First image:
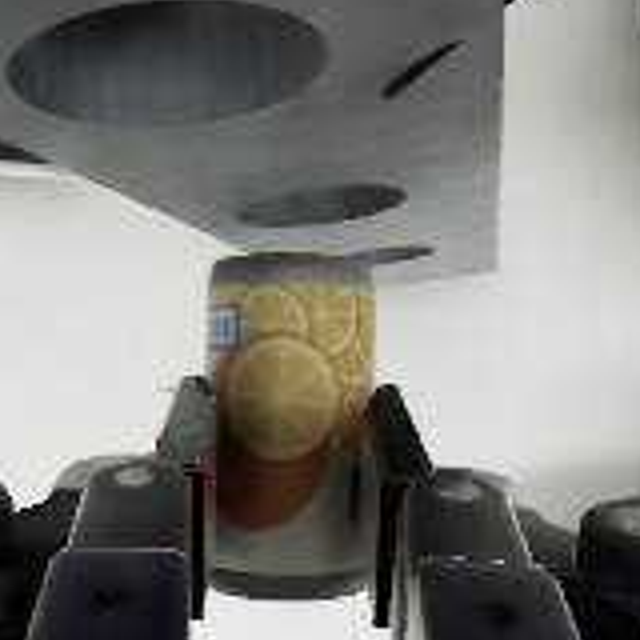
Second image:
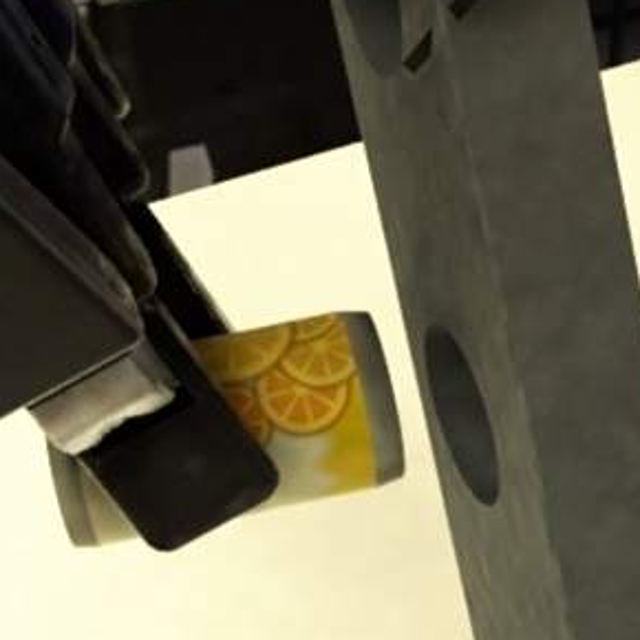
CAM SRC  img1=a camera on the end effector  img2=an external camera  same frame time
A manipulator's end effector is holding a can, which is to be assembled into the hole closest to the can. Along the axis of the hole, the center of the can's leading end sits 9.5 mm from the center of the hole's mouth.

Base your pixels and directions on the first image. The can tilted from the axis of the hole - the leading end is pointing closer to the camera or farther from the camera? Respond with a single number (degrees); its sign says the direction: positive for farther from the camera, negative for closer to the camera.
1

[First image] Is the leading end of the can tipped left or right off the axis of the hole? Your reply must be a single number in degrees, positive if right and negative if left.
8

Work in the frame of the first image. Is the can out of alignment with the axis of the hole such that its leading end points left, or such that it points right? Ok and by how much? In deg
8° right

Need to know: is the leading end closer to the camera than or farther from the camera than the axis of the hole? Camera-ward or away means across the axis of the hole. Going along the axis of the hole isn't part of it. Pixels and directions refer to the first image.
Closer

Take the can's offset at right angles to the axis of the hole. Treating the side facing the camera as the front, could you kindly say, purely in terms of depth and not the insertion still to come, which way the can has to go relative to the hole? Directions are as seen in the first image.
Toward the back

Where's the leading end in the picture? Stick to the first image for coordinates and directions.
[291, 265]

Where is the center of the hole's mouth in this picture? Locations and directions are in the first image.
[320, 208]

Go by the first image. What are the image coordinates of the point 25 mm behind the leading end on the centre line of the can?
[288, 420]

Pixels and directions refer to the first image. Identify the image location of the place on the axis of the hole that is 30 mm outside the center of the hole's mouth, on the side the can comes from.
[342, 386]

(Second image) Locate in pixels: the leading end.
[385, 393]

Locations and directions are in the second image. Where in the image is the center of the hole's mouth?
[460, 413]

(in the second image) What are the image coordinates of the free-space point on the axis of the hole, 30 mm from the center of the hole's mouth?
[272, 470]

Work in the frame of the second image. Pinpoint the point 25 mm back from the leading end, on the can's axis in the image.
[226, 426]

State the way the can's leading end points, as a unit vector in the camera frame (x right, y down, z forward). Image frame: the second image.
[0.98, -0.20, 0.03]

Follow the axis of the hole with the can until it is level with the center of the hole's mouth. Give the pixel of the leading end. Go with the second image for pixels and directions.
[442, 376]

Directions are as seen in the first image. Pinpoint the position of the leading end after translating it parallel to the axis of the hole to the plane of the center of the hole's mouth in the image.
[284, 208]

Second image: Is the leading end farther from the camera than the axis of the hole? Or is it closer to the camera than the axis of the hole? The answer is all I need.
Farther

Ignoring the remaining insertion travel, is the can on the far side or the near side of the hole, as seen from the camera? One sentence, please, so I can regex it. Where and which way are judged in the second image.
It is on the far side.

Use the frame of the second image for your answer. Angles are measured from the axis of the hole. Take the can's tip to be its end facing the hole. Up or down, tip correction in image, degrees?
Up 5°

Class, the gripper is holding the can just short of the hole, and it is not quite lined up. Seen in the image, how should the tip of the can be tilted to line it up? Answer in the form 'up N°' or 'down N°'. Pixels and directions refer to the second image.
up 5°

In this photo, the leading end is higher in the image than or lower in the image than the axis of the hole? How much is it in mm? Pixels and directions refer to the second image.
6 mm higher

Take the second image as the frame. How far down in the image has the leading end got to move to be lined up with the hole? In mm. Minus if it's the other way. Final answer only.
6
